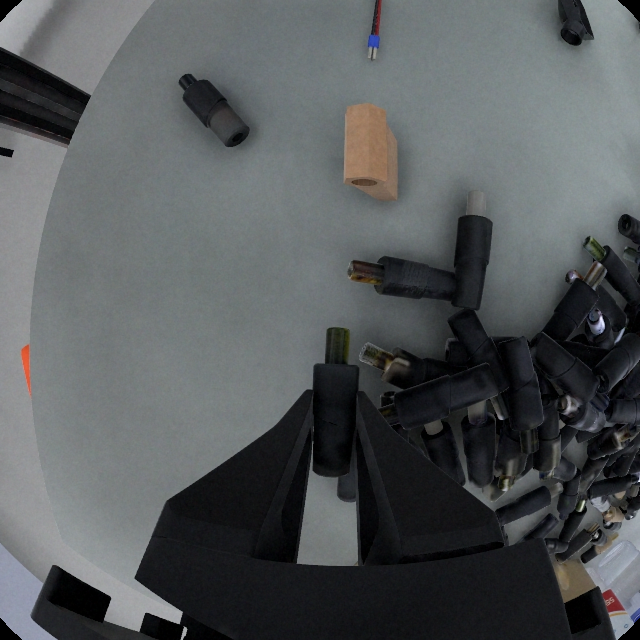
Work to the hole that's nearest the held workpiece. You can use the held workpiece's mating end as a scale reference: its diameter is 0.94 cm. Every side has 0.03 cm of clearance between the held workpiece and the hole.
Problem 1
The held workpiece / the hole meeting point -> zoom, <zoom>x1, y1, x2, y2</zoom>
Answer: <zoom>190, 110, 500, 420</zoom>
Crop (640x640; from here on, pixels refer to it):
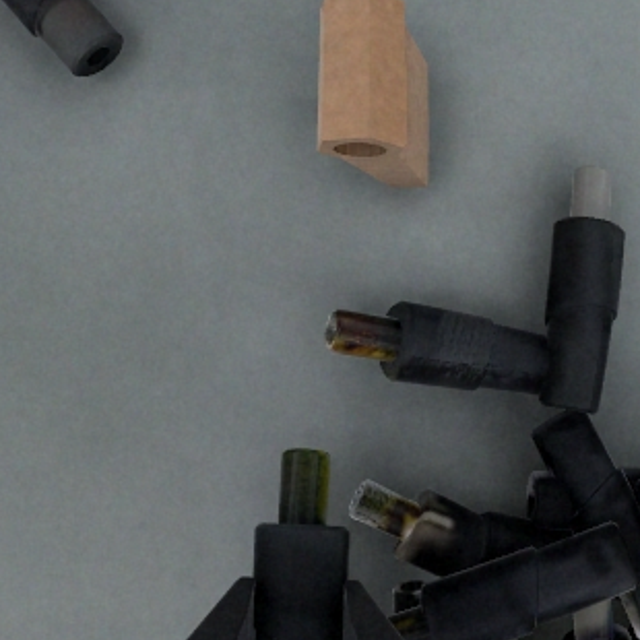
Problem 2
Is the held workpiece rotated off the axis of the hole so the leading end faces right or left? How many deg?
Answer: Left, 1°
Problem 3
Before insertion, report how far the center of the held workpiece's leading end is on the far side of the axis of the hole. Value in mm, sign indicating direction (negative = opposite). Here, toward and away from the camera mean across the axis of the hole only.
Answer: +1
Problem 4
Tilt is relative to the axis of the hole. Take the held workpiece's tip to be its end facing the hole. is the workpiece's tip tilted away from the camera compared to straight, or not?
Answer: yes
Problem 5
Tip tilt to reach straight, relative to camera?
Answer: 20° toward the camera.
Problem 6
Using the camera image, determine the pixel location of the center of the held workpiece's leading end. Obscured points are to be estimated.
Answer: [305, 451]
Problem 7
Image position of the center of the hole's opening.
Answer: [360, 149]
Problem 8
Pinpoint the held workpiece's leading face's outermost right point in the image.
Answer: [330, 452]
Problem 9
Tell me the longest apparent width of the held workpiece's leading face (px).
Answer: 49 px
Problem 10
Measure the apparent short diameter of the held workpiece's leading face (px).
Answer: 7 px
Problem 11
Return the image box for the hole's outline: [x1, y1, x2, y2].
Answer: [333, 142, 387, 156]
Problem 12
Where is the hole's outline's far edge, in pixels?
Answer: [359, 156]
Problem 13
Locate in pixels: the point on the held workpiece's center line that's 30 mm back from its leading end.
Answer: [298, 611]
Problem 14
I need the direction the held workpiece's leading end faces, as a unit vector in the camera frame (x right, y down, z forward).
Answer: [0.05, -0.99, 0.16]
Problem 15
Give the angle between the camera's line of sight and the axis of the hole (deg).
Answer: 74°
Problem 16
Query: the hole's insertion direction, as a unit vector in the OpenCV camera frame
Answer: [0.04, -0.98, -0.19]
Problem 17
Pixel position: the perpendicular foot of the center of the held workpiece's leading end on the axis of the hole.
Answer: [347, 454]
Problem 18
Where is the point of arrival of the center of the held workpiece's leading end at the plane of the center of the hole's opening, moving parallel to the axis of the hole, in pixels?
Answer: [317, 149]
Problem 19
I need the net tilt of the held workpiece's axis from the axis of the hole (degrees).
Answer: 20°
